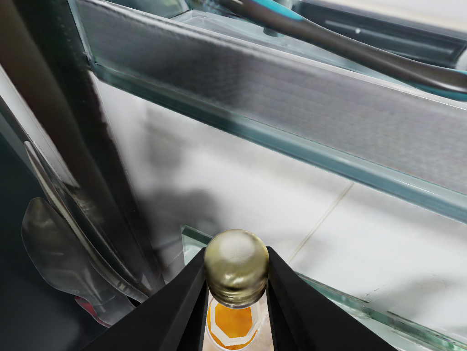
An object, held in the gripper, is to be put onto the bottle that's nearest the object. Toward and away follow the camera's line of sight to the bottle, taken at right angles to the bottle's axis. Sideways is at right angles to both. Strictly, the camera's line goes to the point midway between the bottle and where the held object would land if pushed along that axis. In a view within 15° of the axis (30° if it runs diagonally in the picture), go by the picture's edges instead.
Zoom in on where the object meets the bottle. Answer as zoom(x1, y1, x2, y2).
zoom(130, 171, 310, 351)
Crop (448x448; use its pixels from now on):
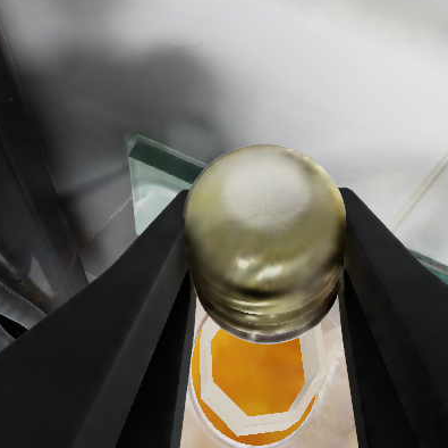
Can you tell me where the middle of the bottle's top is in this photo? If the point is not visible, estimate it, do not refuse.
x=265, y=347
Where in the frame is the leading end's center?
x=267, y=259
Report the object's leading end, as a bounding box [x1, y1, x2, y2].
[191, 191, 342, 343]
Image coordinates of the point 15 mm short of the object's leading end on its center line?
x=266, y=222
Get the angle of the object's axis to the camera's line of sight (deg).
22.7 degrees
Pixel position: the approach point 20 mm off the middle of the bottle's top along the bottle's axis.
x=281, y=318
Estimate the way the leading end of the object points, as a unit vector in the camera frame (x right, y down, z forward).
[0.01, 0.73, 0.69]
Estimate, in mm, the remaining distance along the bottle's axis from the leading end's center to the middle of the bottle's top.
Unclear when looking along the axis: about 0 to 12 mm. A side view would settle it.
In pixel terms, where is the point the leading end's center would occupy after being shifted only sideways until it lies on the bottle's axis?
x=268, y=342
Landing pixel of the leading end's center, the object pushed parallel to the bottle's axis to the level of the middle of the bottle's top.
x=264, y=266
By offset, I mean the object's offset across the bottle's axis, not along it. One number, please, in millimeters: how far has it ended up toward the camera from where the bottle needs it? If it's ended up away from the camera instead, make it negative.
-12.2 mm
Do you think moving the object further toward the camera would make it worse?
No
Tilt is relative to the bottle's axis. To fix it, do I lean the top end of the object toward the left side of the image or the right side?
Right side
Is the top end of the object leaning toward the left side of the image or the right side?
Left side
